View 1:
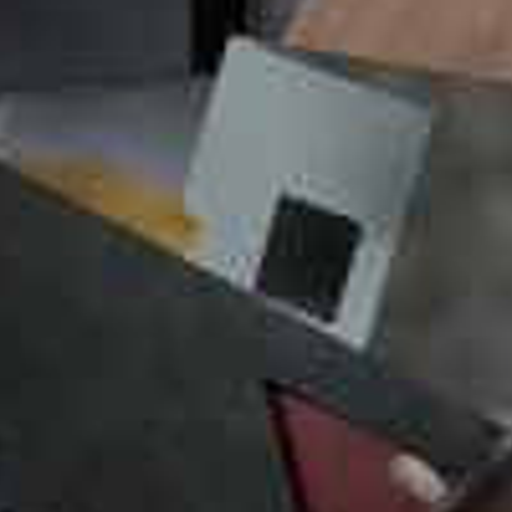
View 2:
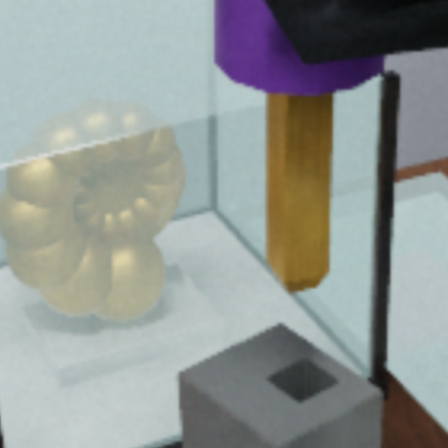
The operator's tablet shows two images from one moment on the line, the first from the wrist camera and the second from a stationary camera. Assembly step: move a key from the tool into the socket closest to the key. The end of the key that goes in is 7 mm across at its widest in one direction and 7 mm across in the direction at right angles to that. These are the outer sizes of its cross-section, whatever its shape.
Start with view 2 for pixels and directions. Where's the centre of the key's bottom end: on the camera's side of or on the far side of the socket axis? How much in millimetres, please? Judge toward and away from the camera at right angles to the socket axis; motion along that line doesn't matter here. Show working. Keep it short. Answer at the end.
View 2: leading end at (297, 283), socket at (302, 380)
View 1: leading end at (170, 239), socket at (306, 258)
Let g be the gap along the axis, d the offset away from view 2's camera, and s the offset to the right in view 2
s ≈ -0.7 mm
In view 2 it looks 13.7 mm out along the axis: 0.8 g + 0.6 d = 13.7
In view 1 it looks 9.8 mm out along the axis: 0.57 g - 0.68 d - 0.47 s = 9.8
Solving: g = 16.9 mm, d = 0.3 mm
Final answer: 0.3 mm to the far side
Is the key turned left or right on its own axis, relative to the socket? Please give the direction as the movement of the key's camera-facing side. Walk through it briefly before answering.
Across its leading end, its midline runs from (279, 288) to (315, 279)
Matched to the socket, that would run from (282, 290) to (312, 276)
So it's rolled about 17° left
Final answer: left
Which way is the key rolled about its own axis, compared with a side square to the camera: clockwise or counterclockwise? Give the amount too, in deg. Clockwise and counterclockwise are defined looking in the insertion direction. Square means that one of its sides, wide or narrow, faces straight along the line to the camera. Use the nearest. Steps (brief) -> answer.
Across its leading end, its midline runs from (279, 288) to (315, 279)
Square to the camera, that would run from (277, 283) to (317, 283)
So it's rolled about 24° counterclockwise
Final answer: 24° counterclockwise
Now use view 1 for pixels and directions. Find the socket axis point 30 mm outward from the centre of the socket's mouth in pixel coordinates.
(57, 240)
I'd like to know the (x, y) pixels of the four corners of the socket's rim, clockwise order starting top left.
(280, 191), (364, 224), (333, 326), (251, 292)
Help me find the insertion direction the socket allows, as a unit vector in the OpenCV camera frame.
[0.53, 0.03, 0.85]
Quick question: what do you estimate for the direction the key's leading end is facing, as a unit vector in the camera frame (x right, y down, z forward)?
[0.53, 0.03, 0.85]
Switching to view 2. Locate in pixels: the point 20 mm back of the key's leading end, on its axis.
(298, 160)
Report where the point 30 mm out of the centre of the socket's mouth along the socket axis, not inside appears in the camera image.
(303, 205)
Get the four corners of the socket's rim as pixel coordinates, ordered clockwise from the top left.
(264, 378), (305, 357), (340, 381), (299, 403)
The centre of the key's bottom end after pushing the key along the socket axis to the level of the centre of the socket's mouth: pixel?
(297, 379)
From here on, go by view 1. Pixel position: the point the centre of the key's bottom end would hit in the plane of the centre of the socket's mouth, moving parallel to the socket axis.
(304, 249)
